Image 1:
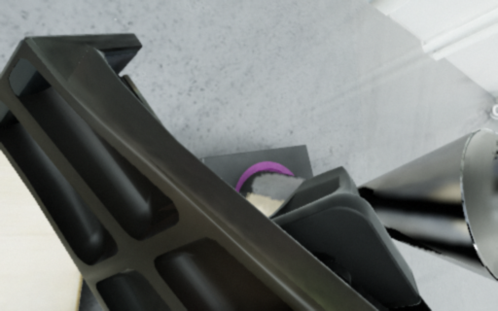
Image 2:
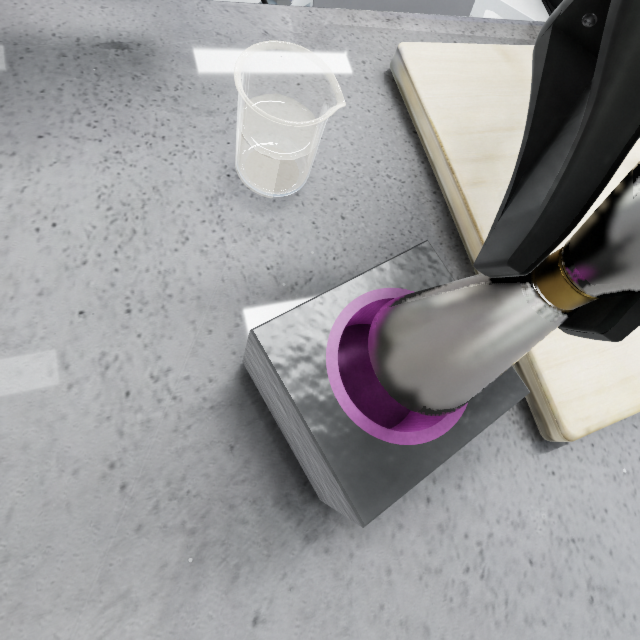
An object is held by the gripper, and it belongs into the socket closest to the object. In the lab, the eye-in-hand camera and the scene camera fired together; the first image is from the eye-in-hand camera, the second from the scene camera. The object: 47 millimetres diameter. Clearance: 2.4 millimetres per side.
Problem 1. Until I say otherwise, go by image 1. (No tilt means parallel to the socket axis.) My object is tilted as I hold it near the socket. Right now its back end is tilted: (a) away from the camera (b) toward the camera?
b
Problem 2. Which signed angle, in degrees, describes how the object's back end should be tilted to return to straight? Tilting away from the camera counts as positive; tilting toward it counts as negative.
+5°
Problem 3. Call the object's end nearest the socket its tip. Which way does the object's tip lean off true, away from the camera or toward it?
Away
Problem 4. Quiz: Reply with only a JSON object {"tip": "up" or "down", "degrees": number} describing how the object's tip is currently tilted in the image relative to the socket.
{"tip": "up", "degrees": 3}
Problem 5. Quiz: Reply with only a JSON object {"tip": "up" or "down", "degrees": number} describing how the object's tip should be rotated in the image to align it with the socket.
{"tip": "down", "degrees": 3}
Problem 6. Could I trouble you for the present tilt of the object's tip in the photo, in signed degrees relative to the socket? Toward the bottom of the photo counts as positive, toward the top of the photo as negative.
-3°
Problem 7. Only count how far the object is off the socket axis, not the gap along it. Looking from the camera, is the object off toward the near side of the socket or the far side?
Near side
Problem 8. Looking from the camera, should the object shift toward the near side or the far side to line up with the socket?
Far side
